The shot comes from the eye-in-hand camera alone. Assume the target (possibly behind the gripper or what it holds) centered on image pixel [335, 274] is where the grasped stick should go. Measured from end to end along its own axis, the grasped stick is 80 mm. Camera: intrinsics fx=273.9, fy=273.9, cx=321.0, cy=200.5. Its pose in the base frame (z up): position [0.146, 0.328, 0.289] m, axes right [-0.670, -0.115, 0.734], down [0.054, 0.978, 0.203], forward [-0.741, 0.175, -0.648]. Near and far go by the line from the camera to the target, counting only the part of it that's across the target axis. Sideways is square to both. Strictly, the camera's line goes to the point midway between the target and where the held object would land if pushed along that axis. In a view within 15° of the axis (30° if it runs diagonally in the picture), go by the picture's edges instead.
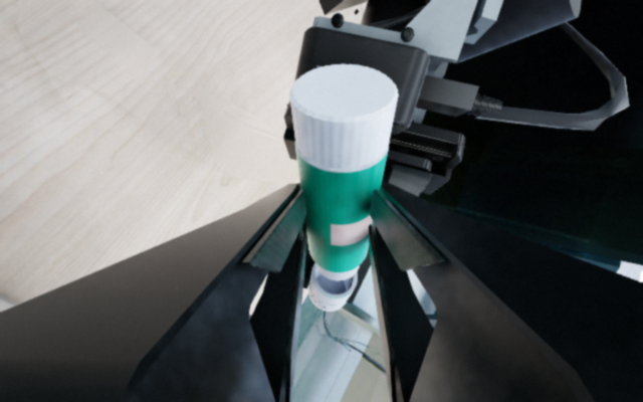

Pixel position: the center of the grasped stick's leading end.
(337, 259)

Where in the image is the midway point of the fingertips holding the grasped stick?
(338, 202)

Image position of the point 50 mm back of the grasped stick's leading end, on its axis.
(340, 181)

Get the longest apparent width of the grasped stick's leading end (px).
45 px

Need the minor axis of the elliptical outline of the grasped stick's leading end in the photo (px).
40 px

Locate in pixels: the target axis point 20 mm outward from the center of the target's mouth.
(340, 259)

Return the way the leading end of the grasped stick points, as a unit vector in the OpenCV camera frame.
[0.03, 0.63, 0.78]

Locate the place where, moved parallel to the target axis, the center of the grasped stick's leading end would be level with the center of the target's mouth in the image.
(330, 279)

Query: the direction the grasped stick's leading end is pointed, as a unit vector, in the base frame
[-0.56, 0.75, -0.35]

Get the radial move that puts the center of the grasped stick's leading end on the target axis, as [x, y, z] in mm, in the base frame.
[-3.2, -2.2, 0.2]

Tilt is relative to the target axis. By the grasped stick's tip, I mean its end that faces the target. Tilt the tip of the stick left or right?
Left

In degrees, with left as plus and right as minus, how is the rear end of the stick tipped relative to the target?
+8°

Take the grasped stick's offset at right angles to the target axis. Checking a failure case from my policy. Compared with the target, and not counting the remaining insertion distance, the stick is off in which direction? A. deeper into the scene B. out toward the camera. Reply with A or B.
B

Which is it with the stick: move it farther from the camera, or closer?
Move it farther from the camera, 3.6 mm.

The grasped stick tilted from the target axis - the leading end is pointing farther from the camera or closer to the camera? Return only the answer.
Closer

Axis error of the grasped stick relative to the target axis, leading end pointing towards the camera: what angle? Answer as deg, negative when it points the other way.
+2
